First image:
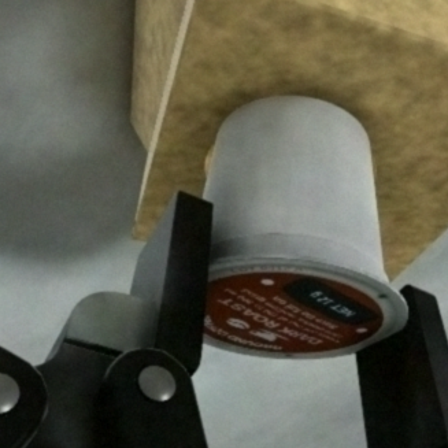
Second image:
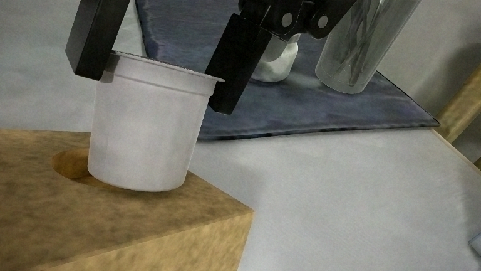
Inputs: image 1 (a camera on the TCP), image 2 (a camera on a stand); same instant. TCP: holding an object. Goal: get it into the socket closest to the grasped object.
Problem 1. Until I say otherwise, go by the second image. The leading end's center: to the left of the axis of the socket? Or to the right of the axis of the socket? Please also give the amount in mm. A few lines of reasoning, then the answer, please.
Leading end at (137, 174), socket at (112, 166)
Gap along the axis ≈ 1.6 mm
Pushed straight in, it lands at (136, 178)
Its miss has a component of 26.3 px to the right
Scale that way ≈ 2.59 px/mm
Offset = 26.3 / 2.59 = 10.2 mm
Answer: 10.2 mm right
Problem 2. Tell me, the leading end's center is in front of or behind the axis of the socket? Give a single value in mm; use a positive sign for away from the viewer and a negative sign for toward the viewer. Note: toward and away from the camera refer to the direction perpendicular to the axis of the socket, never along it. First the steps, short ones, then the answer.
The second image: leading end at (137, 174), socket at (112, 166)
The first image: leading end at (293, 146), socket at (290, 175)
Let g be the gap along the axis, d the offset away from the second image's camera, and s the offset to the right in the second image
s ≈ 10.1 mm
In the second image it looks -1.5 mm out along the axis: 0.94 g + 0.35 d - 0.01 s = -1.5
In the first image it looks 0.4 mm across the axis (right is positive): -0.8 d - 0.61 s = 0.4
Solving: g = 1.6 mm, d = -8.2 mm
Answer: -8.2
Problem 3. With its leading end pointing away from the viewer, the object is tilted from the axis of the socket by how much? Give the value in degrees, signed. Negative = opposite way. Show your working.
If it were straight, the object would be seen about 69° from end-on
It's seen about 71° from end-on
Its tail end leans 71 - 69 = 2° away from the viewer, so its leading end points toward the viewer
Answer: -2
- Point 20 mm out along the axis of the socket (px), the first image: (288, 239)
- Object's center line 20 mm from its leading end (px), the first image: (288, 216)
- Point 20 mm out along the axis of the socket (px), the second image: (122, 120)
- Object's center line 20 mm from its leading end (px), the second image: (147, 126)
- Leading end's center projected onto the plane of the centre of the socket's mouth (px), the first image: (293, 142)
